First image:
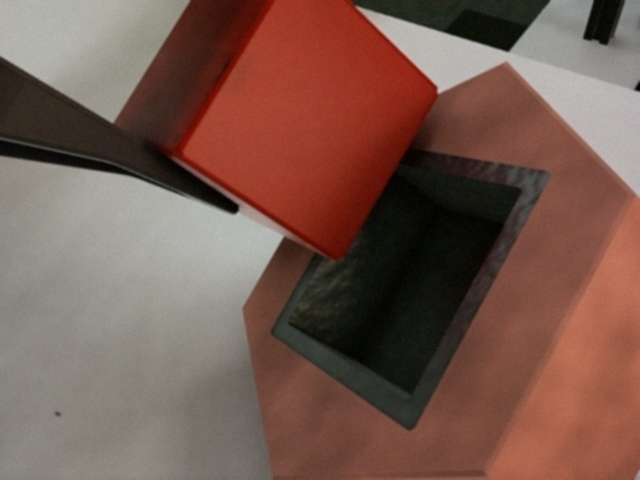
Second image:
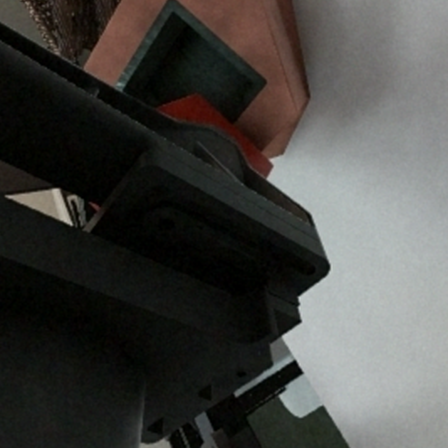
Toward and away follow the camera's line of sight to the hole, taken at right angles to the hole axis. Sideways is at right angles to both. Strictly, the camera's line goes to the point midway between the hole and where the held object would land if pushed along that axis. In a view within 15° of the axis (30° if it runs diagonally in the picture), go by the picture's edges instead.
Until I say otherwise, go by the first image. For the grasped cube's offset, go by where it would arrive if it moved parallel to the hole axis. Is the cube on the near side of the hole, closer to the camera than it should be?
No

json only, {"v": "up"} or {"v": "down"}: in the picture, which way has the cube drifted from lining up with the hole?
{"v": "up"}

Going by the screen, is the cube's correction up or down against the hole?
The correction is down on the screen.

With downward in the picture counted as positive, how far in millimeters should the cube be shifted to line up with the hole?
+13 mm
